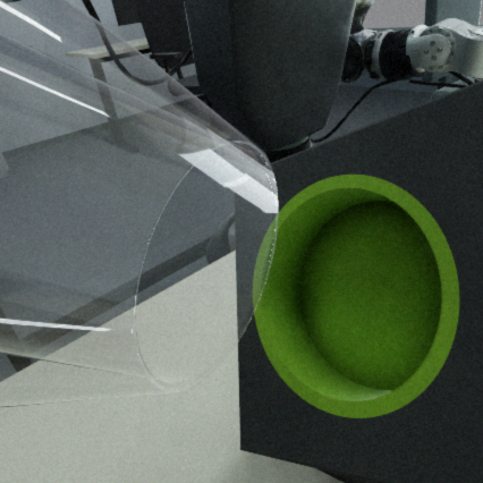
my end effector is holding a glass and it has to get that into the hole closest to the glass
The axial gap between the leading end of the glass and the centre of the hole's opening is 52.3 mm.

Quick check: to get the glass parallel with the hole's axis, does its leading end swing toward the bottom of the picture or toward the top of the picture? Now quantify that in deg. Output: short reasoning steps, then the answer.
Leading end at (194, 254)
30 mm back along its center line: (56, 211)
If it were straight, that would be at (55, 239)
The difference has a component of 29.1 px toward the top of the picture
At about 5.59 px/mm, that's 29.1 / 5.59 = 5.2 mm
Its back end leans asin(5.2 / 30) = 10° that way, so its leading end points toward the bottom of the picture
Final answer: 10° up
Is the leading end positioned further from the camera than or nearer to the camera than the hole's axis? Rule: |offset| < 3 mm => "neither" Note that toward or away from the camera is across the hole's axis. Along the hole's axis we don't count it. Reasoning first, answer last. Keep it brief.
Leading end at (194, 254), hole at (335, 288)
Gap along the axis ≈ 52.3 mm
Pushed straight in, it lands at (326, 269)
Its miss has a component of 10.5 px further from the camera
Scale that way ≈ 2.68 px/mm
Offset = 10.5 / 2.68 = 3.9 mm
Final answer: further
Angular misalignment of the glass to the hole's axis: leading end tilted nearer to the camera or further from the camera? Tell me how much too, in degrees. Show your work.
If it were straight, the glass would be seen about 53° from end-on
It's seen about 62° from end-on
Its back end leans 62 - 53 = 9° further from the camera, so its leading end points nearer to the camera
Final answer: 9° nearer
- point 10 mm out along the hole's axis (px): (316, 287)
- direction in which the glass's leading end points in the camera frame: [0.75, 0.33, 0.57]
